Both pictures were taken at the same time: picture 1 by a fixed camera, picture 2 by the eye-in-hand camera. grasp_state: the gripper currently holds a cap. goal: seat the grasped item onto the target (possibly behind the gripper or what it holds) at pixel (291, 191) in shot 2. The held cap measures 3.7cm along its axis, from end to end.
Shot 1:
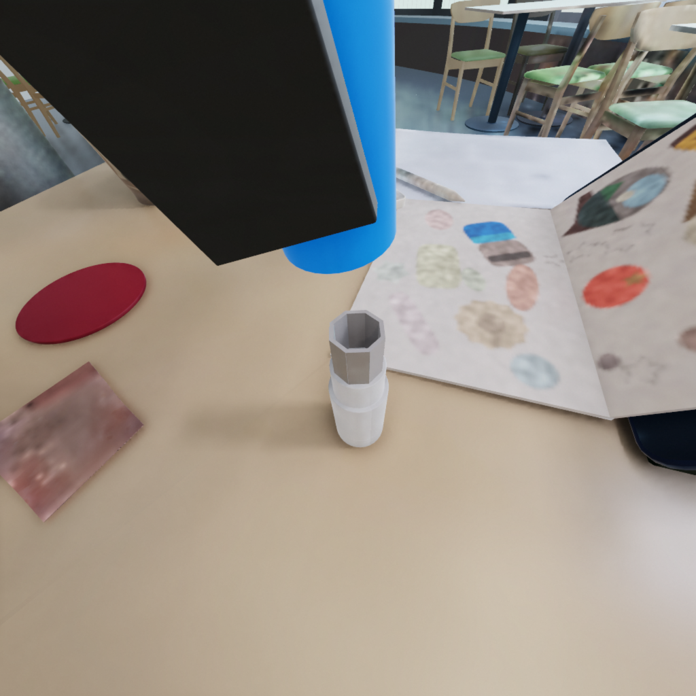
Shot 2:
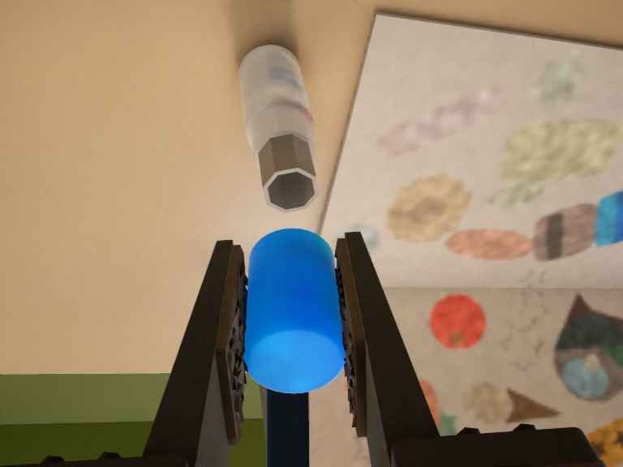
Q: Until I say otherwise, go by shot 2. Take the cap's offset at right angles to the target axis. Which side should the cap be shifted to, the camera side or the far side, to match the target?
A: The far side, 3 mm.
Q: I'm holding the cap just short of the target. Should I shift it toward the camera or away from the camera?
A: I should shift it away from the camera.
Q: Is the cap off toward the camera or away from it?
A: toward
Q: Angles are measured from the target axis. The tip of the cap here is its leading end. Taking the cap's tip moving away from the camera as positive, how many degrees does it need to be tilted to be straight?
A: -6°
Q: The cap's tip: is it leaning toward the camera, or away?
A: away
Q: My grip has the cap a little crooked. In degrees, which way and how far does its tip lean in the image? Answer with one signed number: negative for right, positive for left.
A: -4°
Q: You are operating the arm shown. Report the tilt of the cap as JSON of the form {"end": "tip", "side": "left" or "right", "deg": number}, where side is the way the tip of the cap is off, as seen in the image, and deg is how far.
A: {"end": "tip", "side": "right", "deg": 4}
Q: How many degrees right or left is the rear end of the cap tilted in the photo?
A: 4° left.
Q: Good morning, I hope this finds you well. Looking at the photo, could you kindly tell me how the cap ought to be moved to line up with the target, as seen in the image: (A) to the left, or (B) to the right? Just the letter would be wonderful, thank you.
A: B
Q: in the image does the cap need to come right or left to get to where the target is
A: right
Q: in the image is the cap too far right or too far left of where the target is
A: too far left
